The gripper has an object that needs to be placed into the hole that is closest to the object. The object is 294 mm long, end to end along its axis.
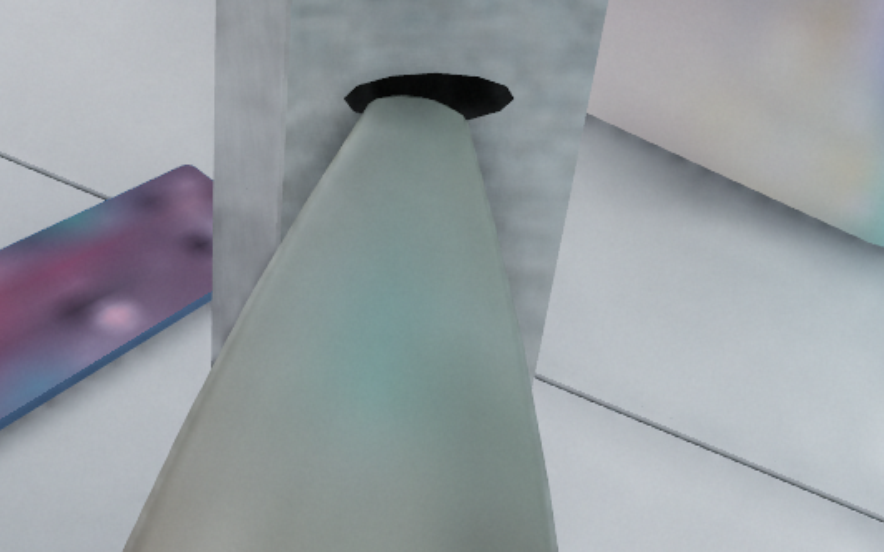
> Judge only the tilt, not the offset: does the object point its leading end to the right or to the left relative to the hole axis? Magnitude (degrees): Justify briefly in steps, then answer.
Leading end at [419, 105]
30 mm back along its center line: [371, 423]
If it were straight, that would be at [569, 433]
The difference has a component of 173.7 px to the left
At about 19.43 px/mm, that's 173.7 / 19.43 = 8.9 mm
Its back end leans asin(8.9 / 30) = 17° that way, so its leading end points to the right
Answer: 17° right

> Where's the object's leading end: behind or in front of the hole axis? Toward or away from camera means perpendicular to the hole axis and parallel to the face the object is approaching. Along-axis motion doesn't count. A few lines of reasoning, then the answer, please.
Leading end at [419, 105], hole at [430, 98]
Gap along the axis ≈ 3.6 mm
Pushed straight in, it lands at [406, 76]
Its miss has a component of 30.0 px toward the viewer
Scale that way ≈ 10.8 px/mm
Offset = 30.0 / 10.8 = 2.8 mm
Answer: In front

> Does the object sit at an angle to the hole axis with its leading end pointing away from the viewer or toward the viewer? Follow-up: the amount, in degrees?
10° away
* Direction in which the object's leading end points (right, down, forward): [0.08, -0.51, 0.85]
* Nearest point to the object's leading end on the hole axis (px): [444, 127]
